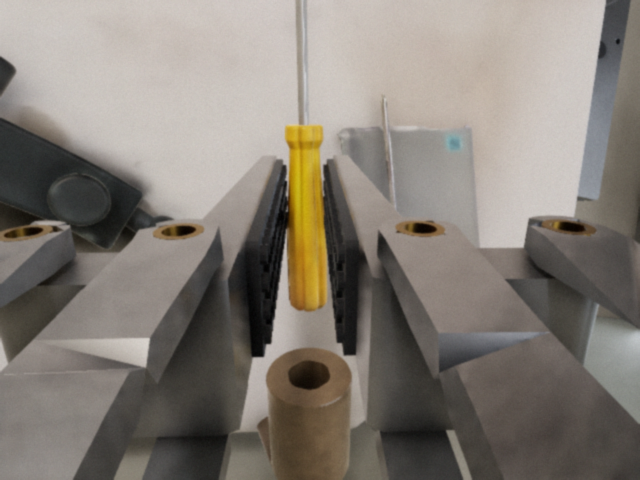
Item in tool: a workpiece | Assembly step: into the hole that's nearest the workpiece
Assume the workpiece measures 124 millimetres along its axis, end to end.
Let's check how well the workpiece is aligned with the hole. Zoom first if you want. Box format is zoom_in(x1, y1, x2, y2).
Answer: zoom_in(130, 120, 470, 460)
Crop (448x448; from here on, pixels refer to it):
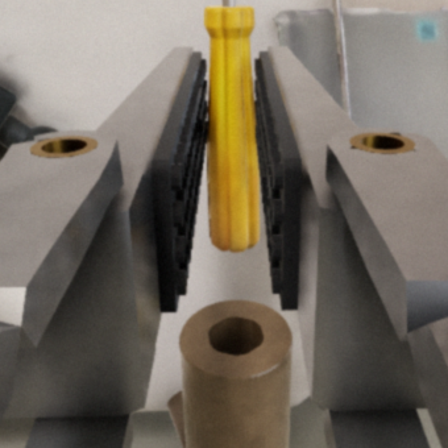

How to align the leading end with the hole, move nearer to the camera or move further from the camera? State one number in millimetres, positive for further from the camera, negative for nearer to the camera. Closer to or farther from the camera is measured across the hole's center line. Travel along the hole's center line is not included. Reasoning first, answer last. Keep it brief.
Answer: Leading end at (234, 244), hole at (235, 335)
Gap along the axis ≈ 28.8 mm
Pushed straight in, it lands at (236, 334)
Its miss has a component of 0.6 px further from the camera
Scale that way ≈ 2.54 px/mm
Offset = 0.6 / 2.54 = 0.2 mm
Answer: -0.2

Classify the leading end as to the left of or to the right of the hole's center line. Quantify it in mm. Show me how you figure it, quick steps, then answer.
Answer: Leading end at (234, 244), hole at (235, 335)
Gap along the axis ≈ 28.8 mm
Pushed straight in, it lands at (236, 334)
Its miss has a component of 0.2 px to the right
Scale that way ≈ 3.69 px/mm
Offset = 0.2 / 3.69 = 0.1 mm
Answer: right, 0.1 mm

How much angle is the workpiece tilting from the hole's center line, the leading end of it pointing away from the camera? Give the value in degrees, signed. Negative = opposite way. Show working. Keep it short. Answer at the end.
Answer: If it were straight, the workpiece would be seen about 57° from end-on
It's seen about 63° from end-on
Its tail end leans 63 - 57 = 6° further from the camera, so its leading end points nearer to the camera
Answer: -6

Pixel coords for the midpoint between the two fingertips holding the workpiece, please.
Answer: (231, 96)

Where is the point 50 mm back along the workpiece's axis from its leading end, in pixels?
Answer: (229, 43)

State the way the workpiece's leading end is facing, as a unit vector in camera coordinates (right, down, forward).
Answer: [0.01, 0.95, 0.32]

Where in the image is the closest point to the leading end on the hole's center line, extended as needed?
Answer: (234, 245)

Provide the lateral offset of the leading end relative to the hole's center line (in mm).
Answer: 0.2 mm
